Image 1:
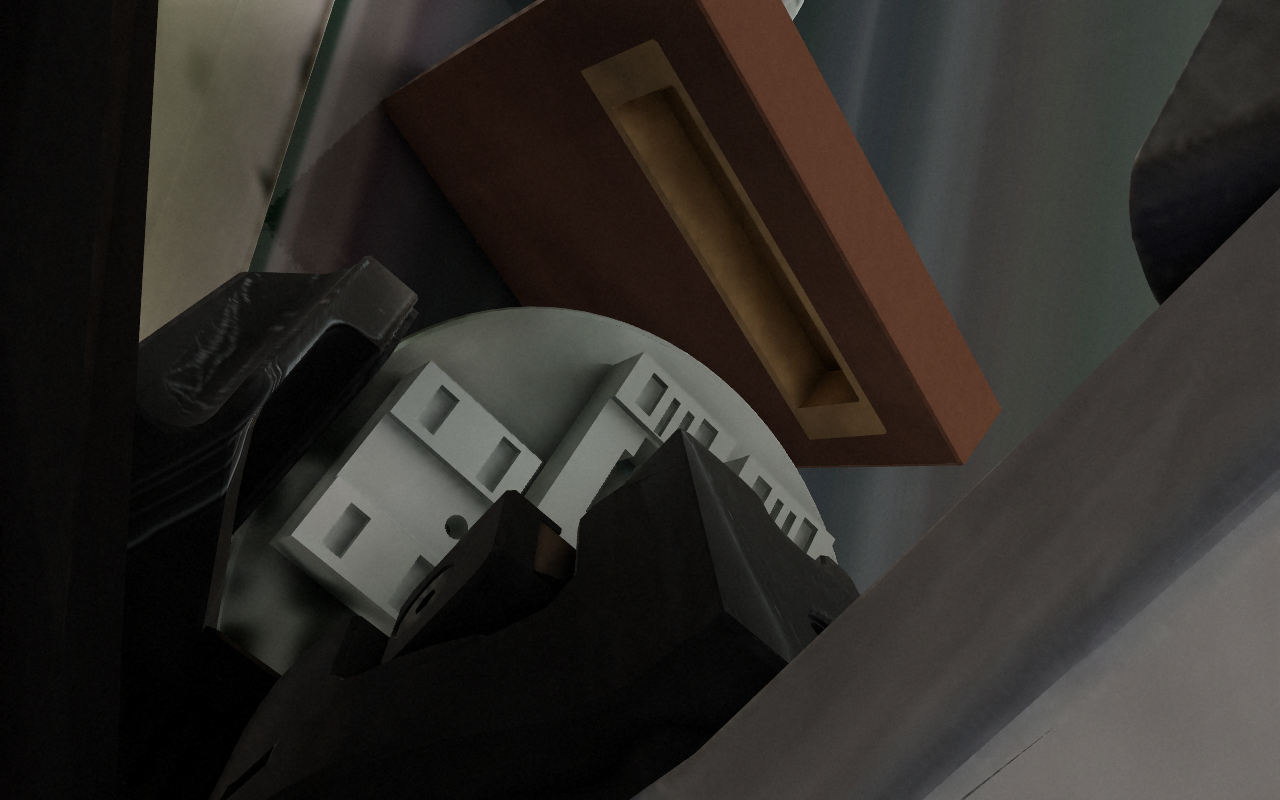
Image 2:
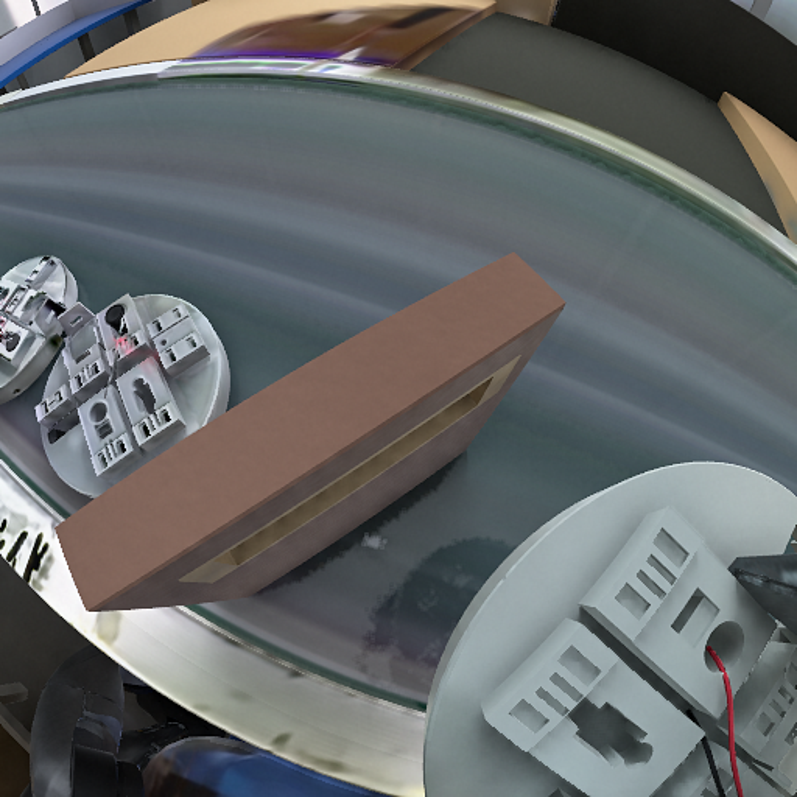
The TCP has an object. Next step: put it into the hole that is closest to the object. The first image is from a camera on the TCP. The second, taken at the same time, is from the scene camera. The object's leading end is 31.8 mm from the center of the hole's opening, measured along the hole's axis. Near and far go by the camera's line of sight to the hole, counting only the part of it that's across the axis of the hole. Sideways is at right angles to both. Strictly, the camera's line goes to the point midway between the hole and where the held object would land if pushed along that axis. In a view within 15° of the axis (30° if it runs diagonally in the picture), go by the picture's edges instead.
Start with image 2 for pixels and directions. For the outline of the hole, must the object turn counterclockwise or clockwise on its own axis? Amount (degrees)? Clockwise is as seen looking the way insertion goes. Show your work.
Across its leading end, its midline runs from (463, 607) to (552, 512)
Matched to the hole, that would run from (464, 608) to (550, 513)
So it's rolled about 8° counterclockwise
Answer: 8° clockwise
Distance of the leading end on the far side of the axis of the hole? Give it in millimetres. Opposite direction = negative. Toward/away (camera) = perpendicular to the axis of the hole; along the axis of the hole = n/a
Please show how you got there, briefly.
Image 2: leading end at (510, 560), hole at (362, 475)
Image 1: leading end at (719, 404), hole at (739, 259)
Let g be the gap along the axis, d the offset away from image 2's camera, and s the offset to the right in image 2
s ≈ 13.1 mm
In image 2 it looks 28.9 mm out along the axis: 0.98 g + 0.2 d - 0.02 s = 28.9
In image 1 it looks 20.0 mm out along the axis: 0.78 g + 0.62 d + 0.12 s = 20.0
Solving: g = 31.9 mm, d = -10.4 mm
Answer: -10.4
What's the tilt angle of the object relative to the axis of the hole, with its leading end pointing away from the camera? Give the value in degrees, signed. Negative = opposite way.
4
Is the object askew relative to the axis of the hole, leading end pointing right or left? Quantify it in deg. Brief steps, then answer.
Leading end at (510, 560)
50 mm back along its center line: (672, 705)
If it were straight, that would be at (641, 725)
The difference has a component of 35.1 px right
At about 4.89 px/mm, that's 35.1 / 4.89 = 7.2 mm
Its rear end leans asin(7.2 / 50) = 8° that way, so its leading end points left
Answer: 8° left
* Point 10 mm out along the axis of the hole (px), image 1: (710, 290)
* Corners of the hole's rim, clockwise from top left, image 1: (611, 108), (671, 81), (862, 403), (797, 408)
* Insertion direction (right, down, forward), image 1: [0.59, -0.63, 0.50]
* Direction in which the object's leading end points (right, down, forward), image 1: [0.46, -0.72, 0.52]
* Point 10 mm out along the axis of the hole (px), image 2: (389, 512)
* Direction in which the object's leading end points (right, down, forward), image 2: [-0.69, -0.64, 0.34]
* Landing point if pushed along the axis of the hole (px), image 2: (407, 428)
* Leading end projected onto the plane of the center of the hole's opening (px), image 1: (815, 296)
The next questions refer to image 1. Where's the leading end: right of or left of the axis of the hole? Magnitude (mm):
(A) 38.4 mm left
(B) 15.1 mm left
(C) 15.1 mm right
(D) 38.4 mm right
C
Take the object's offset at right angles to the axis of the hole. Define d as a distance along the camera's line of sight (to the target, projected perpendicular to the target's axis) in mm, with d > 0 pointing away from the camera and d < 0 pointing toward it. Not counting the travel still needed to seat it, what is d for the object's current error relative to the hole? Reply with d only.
-7.1
